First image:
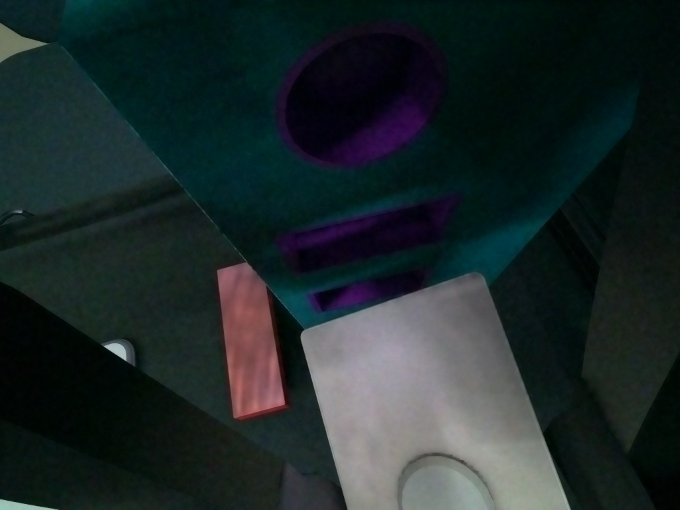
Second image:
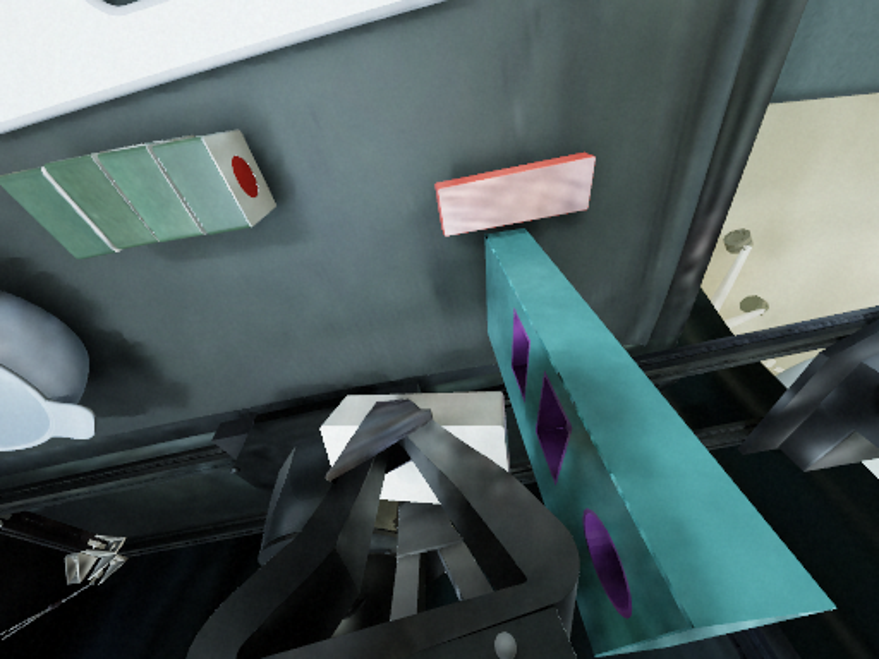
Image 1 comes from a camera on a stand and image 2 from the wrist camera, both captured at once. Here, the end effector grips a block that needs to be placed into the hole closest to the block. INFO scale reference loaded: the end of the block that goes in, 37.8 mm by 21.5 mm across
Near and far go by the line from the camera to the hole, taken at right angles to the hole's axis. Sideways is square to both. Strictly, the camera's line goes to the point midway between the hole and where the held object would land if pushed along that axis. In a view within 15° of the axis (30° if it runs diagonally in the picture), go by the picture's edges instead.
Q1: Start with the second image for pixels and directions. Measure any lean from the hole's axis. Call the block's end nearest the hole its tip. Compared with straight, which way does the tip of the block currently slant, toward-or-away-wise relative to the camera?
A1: Toward the camera
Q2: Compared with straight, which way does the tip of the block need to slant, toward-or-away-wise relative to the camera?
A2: Away from the camera
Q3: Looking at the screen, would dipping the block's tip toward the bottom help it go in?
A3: No
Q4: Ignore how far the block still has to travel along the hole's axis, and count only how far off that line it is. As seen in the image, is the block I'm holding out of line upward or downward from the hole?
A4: downward
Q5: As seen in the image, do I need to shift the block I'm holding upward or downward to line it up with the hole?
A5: upward
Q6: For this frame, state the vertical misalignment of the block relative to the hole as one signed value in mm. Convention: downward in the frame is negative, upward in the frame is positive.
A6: -4.7 mm
